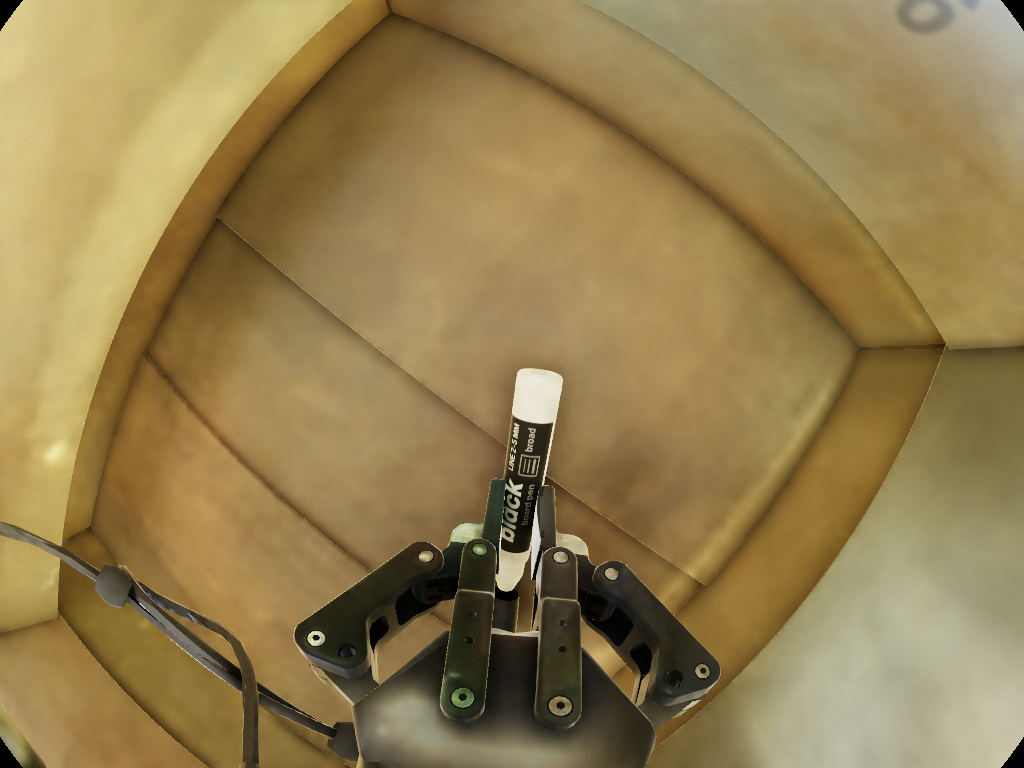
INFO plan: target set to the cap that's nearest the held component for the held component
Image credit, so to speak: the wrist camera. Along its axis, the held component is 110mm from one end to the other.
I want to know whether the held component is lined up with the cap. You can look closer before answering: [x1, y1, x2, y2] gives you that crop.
[440, 490, 580, 630]
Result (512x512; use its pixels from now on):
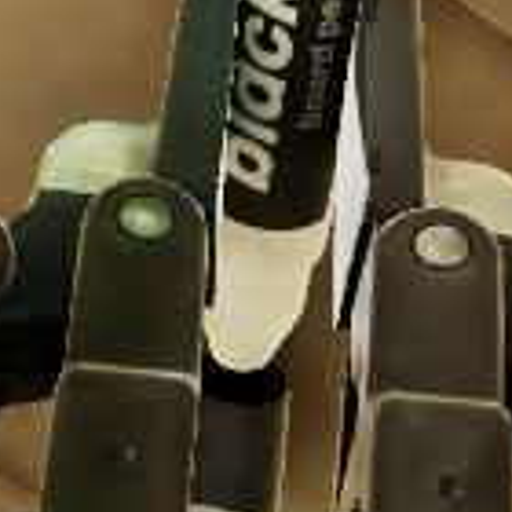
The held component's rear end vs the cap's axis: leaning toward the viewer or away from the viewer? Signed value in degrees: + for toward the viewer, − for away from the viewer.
+14
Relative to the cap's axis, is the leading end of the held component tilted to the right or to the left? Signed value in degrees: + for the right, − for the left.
0
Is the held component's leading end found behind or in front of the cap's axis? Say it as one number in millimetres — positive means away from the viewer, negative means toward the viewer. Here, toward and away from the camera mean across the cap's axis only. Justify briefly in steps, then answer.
Leading end at (240, 351), cap at (236, 380)
Gap along the axis ≈ 5.8 mm
Pushed straight in, it lands at (234, 387)
Its miss has a component of 6.8 px toward the viewer
Scale that way ≈ 3.34 px/mm
Offset = 6.8 / 3.34 = 2.0 mm
Answer: -2.0
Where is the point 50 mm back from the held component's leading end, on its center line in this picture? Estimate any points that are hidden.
(291, 50)
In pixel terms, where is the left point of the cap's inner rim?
(184, 371)
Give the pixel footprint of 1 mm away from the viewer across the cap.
3.3
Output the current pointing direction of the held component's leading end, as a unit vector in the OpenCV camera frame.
[-0.13, 0.96, 0.25]
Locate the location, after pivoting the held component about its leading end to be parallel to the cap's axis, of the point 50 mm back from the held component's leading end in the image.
(297, 14)
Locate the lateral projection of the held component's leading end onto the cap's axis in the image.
(242, 345)
